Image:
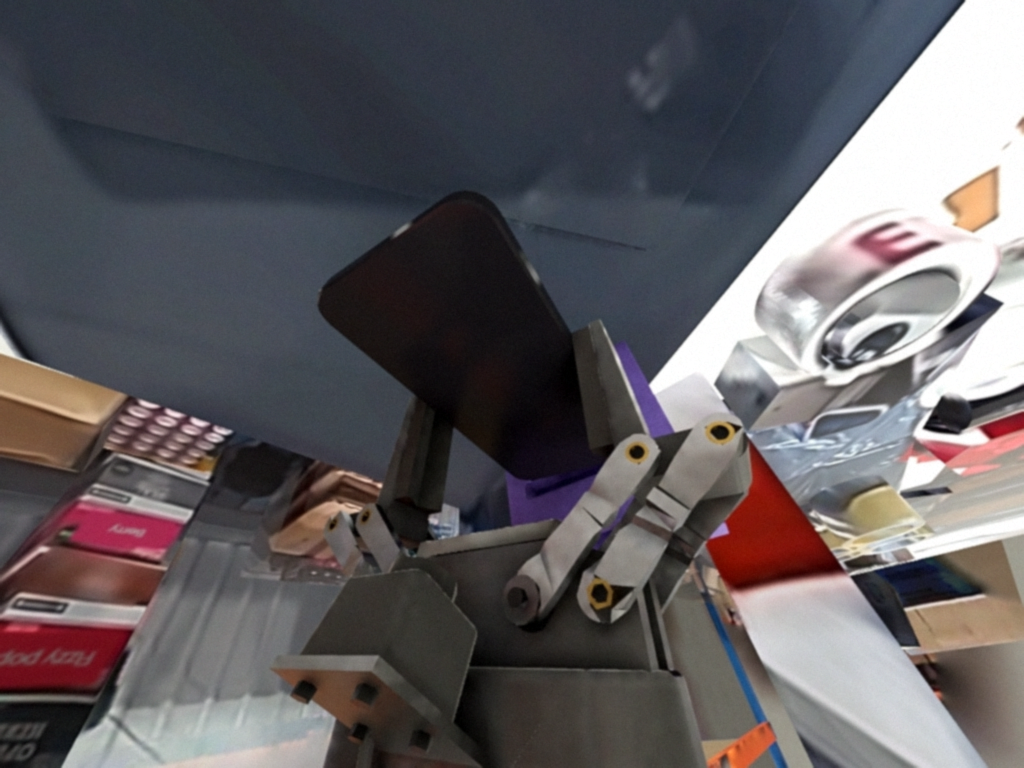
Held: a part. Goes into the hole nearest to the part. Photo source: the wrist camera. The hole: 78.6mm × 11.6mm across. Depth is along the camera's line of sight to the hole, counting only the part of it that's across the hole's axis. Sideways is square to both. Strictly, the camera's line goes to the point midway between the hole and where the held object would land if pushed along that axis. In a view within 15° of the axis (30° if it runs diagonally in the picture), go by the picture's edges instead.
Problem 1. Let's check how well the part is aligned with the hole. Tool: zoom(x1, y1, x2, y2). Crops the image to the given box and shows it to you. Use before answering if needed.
zoom(270, 40, 790, 560)
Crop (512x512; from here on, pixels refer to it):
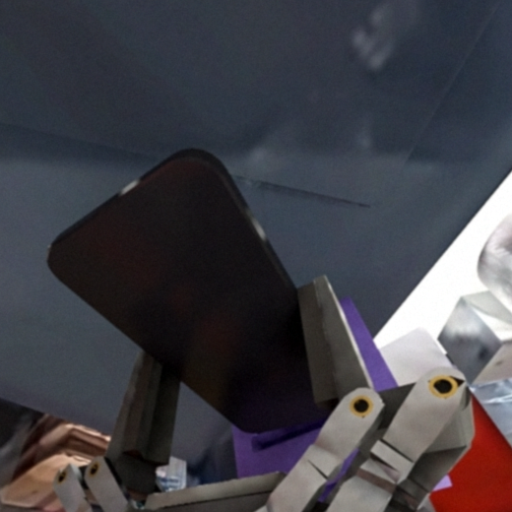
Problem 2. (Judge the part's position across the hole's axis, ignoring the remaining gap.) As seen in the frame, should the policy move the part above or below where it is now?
Below
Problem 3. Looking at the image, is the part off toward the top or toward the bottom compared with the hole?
It's off toward the top of the image.
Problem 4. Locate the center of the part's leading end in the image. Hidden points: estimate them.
(299, 418)
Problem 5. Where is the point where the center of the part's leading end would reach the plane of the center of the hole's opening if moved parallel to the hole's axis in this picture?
(305, 423)
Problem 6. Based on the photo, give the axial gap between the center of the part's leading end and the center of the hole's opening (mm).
9
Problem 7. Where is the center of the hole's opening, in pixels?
(303, 425)
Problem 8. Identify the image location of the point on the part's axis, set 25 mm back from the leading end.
(283, 399)
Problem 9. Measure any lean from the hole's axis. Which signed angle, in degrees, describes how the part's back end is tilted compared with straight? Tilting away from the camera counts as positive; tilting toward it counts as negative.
+3°
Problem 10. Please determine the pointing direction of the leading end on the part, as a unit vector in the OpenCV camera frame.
[0.51, 0.60, 0.62]
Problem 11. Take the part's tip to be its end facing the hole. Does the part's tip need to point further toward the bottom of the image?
No
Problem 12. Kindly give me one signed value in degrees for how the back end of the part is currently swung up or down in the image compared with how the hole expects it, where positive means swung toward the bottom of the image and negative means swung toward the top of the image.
-3°
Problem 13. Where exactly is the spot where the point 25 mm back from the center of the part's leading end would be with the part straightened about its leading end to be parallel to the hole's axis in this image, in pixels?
(282, 401)
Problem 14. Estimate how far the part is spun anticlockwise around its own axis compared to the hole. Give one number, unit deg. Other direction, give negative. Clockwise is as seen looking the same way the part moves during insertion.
-8
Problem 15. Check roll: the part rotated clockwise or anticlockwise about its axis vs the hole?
Clockwise
